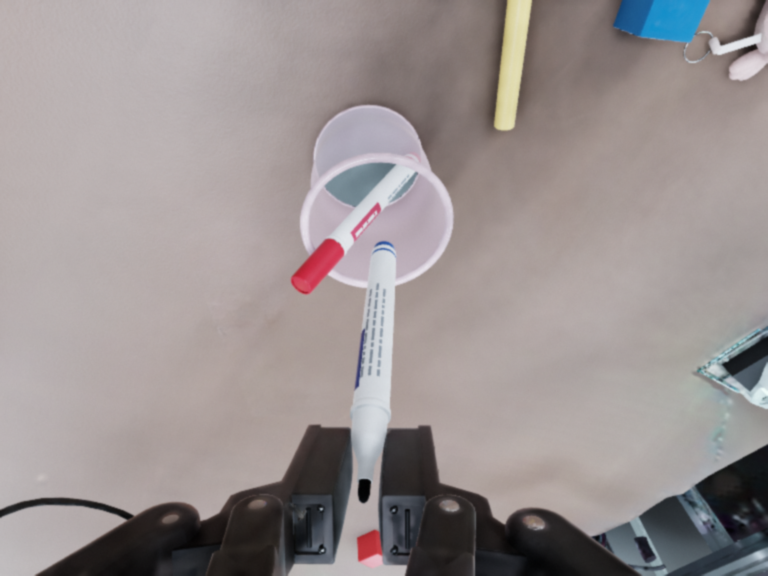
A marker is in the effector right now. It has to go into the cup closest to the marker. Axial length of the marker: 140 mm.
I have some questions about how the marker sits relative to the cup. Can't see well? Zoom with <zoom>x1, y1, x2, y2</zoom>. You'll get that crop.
<zoom>250, 90, 520, 360</zoom>
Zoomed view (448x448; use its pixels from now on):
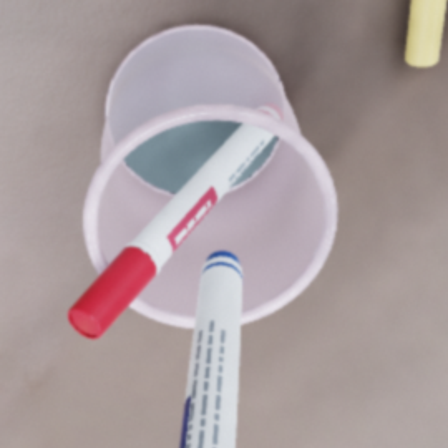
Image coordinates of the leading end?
(222, 264)
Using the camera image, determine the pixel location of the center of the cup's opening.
(212, 230)
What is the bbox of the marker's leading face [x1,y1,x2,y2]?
[205, 250, 240, 278]
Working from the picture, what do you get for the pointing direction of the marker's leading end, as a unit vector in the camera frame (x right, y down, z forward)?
[0.05, -0.63, 0.77]
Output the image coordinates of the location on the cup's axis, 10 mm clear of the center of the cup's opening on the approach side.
(215, 246)
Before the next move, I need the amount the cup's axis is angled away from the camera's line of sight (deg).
31
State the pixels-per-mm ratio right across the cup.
2.9
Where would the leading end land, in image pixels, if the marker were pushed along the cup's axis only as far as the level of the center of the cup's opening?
(216, 230)
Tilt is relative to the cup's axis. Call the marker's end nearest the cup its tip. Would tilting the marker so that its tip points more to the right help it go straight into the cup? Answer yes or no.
no
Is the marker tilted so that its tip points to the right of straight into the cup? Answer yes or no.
yes
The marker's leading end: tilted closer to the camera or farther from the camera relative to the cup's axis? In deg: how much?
0°
